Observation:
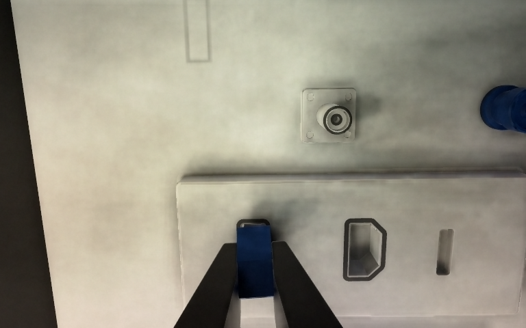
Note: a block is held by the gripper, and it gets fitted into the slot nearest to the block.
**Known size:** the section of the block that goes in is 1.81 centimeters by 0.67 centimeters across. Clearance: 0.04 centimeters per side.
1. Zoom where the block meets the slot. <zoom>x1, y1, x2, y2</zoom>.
<zoom>180, 178, 330, 328</zoom>
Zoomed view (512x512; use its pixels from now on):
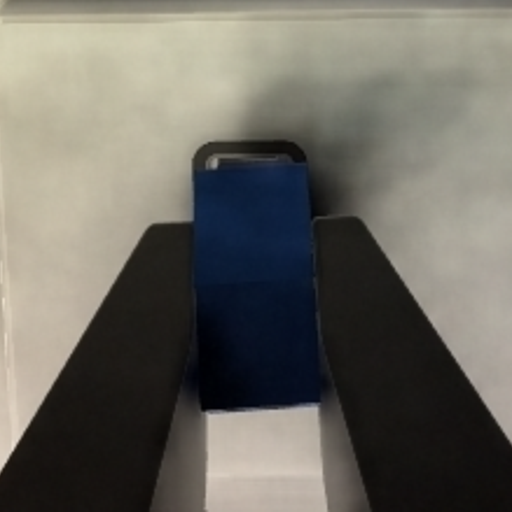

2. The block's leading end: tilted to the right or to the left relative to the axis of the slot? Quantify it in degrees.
0 degrees

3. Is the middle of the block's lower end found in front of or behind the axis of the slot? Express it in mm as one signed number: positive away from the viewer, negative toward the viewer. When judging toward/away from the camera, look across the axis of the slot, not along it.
-2

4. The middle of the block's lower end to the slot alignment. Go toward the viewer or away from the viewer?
away

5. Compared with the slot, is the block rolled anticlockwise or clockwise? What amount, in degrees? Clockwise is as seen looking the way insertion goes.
anticlockwise, 3 degrees

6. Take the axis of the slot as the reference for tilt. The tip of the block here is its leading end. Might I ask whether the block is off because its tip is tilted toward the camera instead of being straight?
No

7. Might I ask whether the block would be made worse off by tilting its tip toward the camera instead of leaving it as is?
No
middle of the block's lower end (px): [259, 255]
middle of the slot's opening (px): [251, 251]
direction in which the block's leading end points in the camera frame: [-0.01, -0.03, 1.00]
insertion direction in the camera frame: [0.00, -0.21, 0.98]
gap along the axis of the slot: 4 mm
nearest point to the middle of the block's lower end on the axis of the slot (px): [250, 272]
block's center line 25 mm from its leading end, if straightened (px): [252, 399]
